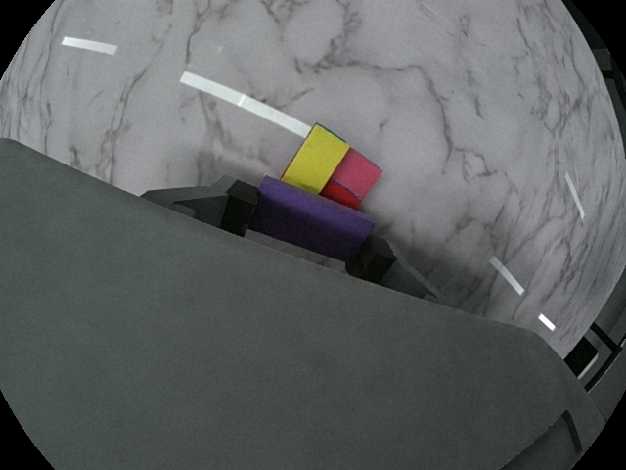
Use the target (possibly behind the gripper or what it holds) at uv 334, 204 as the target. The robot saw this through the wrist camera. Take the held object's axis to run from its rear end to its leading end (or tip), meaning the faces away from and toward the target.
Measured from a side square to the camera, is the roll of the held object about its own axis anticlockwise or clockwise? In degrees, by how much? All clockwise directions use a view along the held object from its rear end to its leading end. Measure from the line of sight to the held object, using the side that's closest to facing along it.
27° clockwise

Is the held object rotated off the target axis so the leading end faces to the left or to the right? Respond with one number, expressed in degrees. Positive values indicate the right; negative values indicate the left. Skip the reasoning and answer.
0

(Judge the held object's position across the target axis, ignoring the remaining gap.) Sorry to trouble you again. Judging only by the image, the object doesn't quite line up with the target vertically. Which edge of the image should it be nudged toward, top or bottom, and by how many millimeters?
Bottom, 4.4 mm

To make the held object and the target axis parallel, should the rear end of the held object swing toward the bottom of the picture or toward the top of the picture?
Up

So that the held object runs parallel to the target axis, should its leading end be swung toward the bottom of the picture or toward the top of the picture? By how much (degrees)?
8° down

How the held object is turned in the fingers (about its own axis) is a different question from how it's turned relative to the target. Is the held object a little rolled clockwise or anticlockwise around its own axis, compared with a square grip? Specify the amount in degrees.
1° anticlockwise

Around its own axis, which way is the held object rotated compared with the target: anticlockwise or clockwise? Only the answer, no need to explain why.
Anticlockwise
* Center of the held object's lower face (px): [310, 217]
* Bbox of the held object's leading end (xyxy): [249, 174, 371, 254]
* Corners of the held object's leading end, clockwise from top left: [265, 174], [371, 216], [348, 254], [249, 220]
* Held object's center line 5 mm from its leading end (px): [310, 223]
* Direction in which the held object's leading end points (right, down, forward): [-0.04, -0.50, 0.86]
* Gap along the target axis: 35.6 mm
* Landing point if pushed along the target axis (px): [308, 196]
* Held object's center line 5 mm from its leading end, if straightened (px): [310, 222]
